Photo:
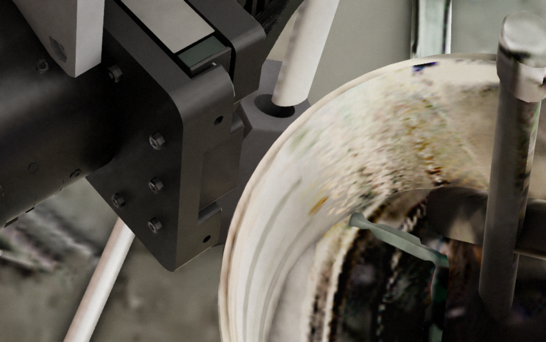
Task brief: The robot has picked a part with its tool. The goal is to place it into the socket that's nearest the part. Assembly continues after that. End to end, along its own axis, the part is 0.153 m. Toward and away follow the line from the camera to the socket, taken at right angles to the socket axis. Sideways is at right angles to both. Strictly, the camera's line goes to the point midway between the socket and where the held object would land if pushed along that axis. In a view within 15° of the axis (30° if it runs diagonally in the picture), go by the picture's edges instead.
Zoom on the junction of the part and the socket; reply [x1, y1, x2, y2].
[220, 0, 420, 200]
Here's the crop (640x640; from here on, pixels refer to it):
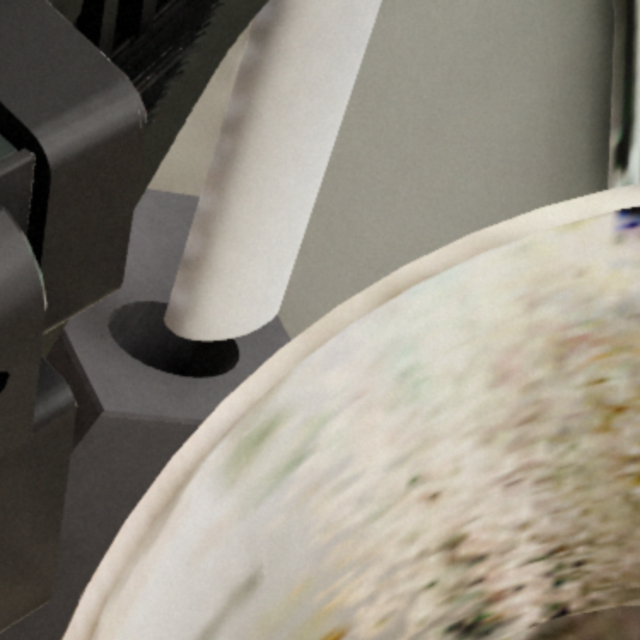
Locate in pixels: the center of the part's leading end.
x=220, y=318
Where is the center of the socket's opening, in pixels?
x=174, y=339
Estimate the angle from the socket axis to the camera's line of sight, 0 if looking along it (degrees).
58.0 degrees
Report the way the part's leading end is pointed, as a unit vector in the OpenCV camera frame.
[-0.21, 0.64, 0.74]
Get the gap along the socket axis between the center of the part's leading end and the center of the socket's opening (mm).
6.6 mm
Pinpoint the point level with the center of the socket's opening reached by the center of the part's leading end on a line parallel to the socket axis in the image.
x=186, y=362
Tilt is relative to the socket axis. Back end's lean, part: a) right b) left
b
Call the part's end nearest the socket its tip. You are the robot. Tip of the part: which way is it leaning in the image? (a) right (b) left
a
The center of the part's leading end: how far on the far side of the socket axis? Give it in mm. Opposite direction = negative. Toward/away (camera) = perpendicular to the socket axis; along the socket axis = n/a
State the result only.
-2.1
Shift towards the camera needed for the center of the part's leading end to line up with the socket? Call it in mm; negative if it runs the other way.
-2.1
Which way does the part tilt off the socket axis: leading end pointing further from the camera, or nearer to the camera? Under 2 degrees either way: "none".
Further
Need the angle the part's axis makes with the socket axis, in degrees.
20.3 degrees
